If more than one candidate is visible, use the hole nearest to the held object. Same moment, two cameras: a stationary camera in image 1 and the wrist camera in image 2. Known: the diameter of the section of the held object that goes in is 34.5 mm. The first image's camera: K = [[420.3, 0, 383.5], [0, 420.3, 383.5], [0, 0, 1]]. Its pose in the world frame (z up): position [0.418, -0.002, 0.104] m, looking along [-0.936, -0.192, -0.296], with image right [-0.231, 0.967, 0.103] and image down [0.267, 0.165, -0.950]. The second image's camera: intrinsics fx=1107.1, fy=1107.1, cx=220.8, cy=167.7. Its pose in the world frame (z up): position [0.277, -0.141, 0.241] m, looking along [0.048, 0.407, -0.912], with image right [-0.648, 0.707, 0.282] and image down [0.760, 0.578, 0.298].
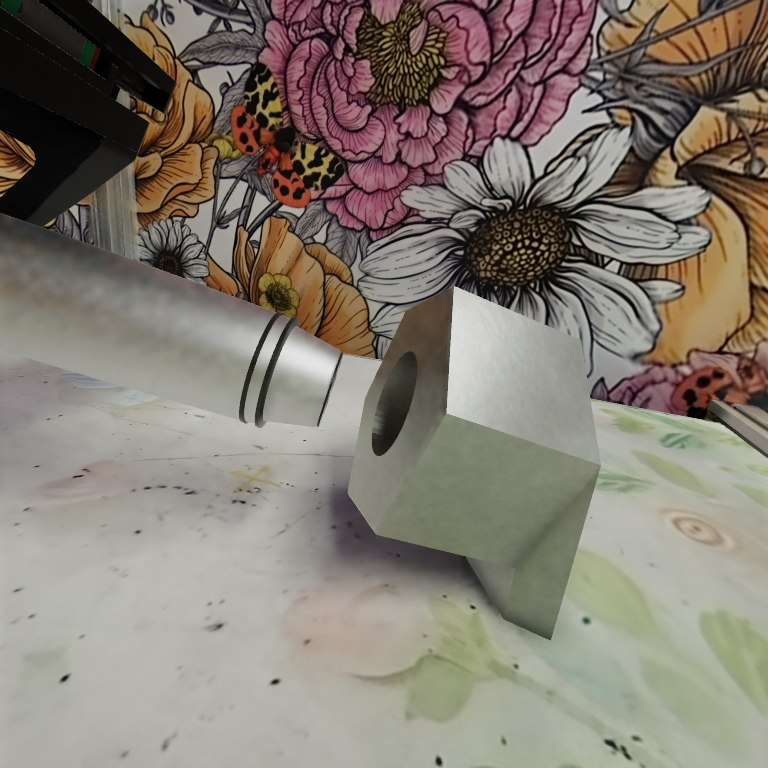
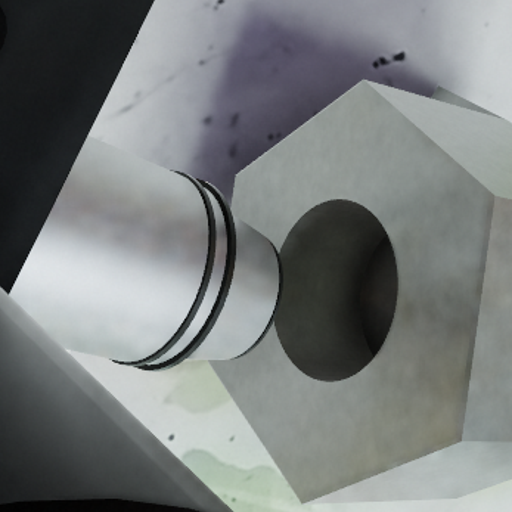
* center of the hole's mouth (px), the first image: (392,402)
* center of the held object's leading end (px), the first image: (331,390)
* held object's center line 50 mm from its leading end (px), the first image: (167,336)
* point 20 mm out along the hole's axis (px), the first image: (334,383)
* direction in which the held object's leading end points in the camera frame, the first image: [0.94, 0.32, 0.10]
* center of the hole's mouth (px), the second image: (330,289)
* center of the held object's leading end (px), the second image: (238,295)
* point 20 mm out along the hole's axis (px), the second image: (251,279)
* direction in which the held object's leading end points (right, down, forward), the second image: [0.75, 0.31, 0.59]
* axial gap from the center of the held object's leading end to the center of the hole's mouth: 2.06 cm
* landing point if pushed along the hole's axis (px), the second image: (320,304)
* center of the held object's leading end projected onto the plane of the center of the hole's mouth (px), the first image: (393,410)

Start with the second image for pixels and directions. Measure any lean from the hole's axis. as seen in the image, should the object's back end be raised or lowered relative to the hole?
it should be lowered.

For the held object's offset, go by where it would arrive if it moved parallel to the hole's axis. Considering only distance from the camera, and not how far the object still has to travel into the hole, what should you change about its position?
Move it closer to the camera

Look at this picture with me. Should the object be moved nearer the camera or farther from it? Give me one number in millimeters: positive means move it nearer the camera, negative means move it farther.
+2.4 mm

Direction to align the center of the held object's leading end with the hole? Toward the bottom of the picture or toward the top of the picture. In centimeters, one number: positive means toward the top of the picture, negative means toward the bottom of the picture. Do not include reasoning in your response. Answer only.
0.31

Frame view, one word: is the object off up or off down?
down

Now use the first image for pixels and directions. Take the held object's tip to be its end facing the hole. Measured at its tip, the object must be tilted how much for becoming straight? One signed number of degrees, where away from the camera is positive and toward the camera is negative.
+9°

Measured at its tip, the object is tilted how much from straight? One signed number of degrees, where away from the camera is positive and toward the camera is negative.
-9°
